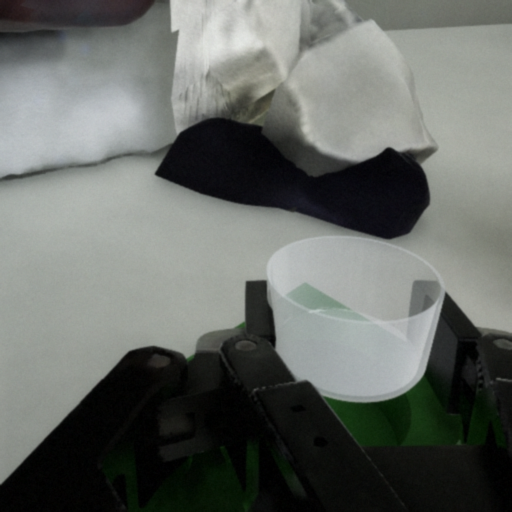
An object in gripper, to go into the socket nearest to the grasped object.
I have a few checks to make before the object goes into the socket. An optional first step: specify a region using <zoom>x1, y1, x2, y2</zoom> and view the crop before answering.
<zoom>180, 212, 480, 512</zoom>
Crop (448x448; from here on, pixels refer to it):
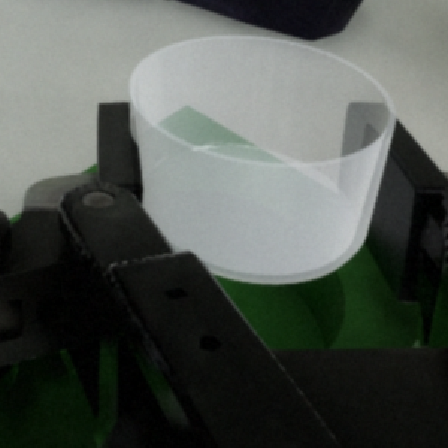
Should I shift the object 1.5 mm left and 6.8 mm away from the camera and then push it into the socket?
No. That move goes the wrong way. Tilt the object's tail end 6 degrees right and 4 degrees towards the camera, pivoting on its leading end. Shift the object 1.5 mm left and 6.8 mm towards the camera. Then guide it straight in.
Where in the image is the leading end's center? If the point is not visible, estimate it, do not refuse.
(246, 211)
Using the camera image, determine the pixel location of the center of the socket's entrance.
(223, 272)
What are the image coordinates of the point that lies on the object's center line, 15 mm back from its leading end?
(253, 147)
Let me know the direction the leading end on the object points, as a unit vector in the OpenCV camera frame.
[-0.01, 0.87, 0.49]
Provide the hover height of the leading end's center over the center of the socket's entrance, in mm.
10.6
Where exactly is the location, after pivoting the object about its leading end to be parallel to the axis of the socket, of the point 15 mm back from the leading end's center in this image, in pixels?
(261, 151)
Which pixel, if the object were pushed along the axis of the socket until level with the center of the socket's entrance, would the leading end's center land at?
(236, 250)
